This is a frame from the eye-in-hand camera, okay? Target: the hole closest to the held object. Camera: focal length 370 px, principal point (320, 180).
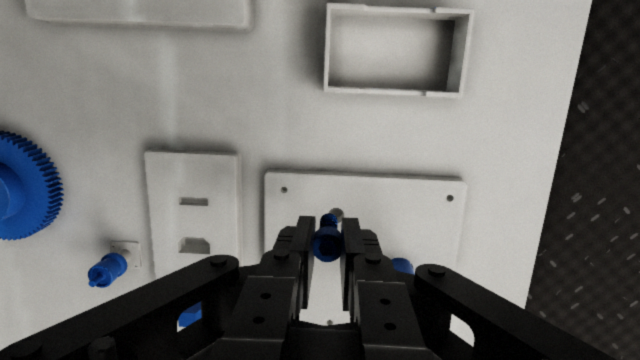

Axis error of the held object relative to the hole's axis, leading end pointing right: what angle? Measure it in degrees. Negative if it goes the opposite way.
+1

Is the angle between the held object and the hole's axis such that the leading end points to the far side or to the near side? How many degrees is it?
1° to the near side

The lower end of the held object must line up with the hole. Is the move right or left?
right

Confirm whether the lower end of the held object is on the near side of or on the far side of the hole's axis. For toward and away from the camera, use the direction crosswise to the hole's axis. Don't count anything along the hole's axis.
near side

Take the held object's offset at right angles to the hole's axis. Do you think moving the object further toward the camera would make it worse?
Yes
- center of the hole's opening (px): (335, 215)
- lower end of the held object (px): (328, 221)
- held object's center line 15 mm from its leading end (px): (328, 234)
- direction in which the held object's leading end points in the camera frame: [0.04, -0.29, 0.96]
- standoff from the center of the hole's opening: 27.2 mm
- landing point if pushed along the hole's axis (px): (329, 202)
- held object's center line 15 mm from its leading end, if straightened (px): (328, 233)
